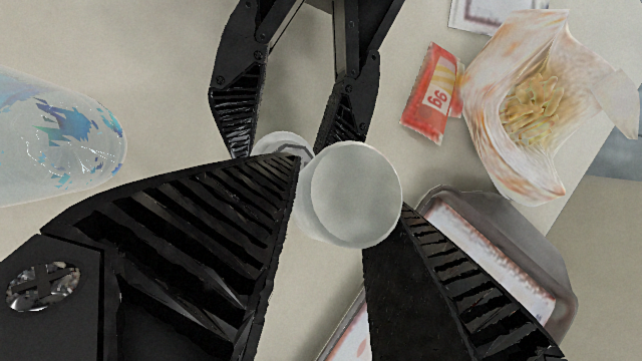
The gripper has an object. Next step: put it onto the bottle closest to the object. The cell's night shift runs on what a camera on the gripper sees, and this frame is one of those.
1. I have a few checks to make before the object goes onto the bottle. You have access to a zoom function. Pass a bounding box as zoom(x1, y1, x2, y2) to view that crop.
zoom(220, 80, 410, 270)
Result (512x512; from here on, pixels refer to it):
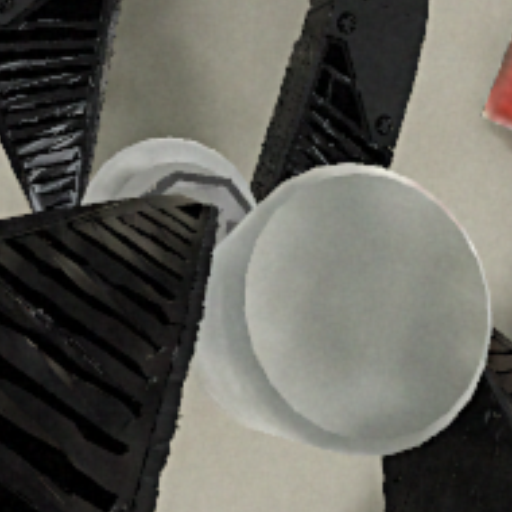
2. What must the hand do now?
Tilt the object's tail end 2.9° left and 15.8° down in the image, pivoting on its leading end. Move the object 8.9 mm left and 10.4 mm up in the image. Then guide it straight on.
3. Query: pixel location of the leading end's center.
[283, 327]
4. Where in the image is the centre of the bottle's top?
[196, 240]
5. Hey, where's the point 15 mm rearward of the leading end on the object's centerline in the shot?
[326, 315]
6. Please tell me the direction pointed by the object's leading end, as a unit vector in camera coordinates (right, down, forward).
[-0.29, 0.17, 0.94]
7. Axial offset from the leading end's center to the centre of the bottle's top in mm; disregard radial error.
Unclear when looking along the axis: about 11 to 22 mm. A look from the side would help.
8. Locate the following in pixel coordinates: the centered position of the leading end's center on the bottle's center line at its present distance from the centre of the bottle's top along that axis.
[214, 248]
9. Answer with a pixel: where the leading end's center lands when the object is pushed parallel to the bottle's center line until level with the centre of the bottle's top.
[253, 305]
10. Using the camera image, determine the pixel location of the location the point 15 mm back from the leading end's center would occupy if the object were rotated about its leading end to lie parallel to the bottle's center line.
[321, 354]
